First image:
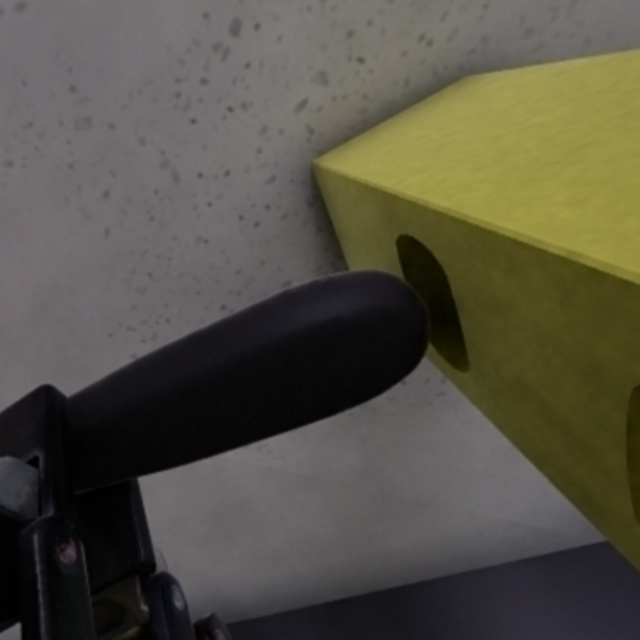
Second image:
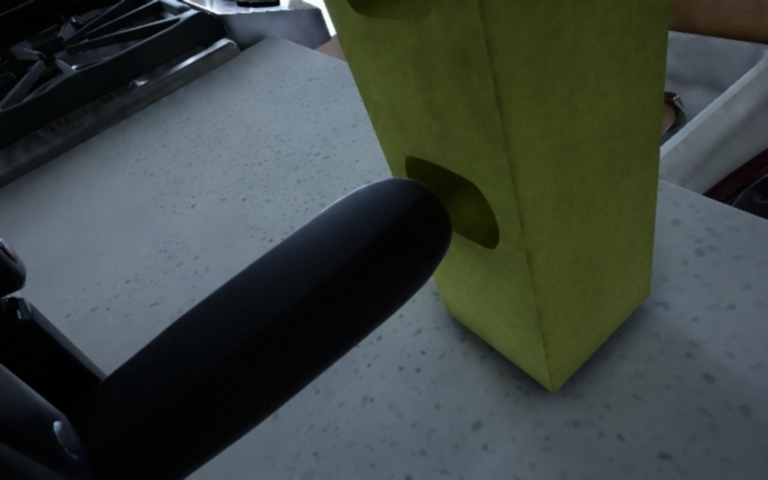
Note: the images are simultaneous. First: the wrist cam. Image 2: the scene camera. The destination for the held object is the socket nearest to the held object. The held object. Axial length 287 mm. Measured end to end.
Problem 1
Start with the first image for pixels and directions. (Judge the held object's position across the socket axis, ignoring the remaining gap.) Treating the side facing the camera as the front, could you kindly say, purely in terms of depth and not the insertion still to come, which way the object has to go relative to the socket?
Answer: Toward the back
